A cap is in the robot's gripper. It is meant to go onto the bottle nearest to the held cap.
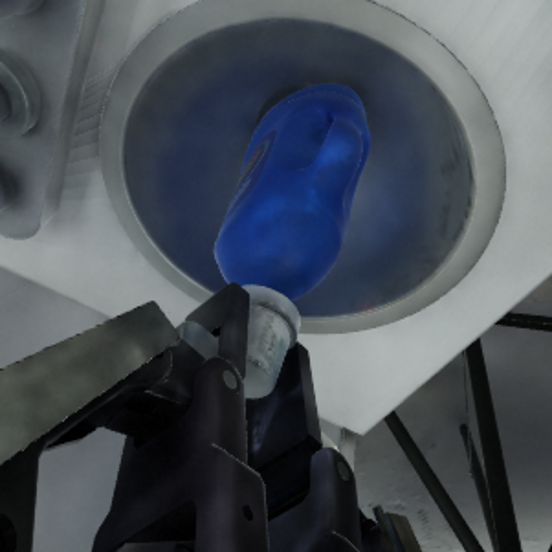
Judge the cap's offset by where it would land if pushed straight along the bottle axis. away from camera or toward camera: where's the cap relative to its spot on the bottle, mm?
away from camera, 2.9 mm
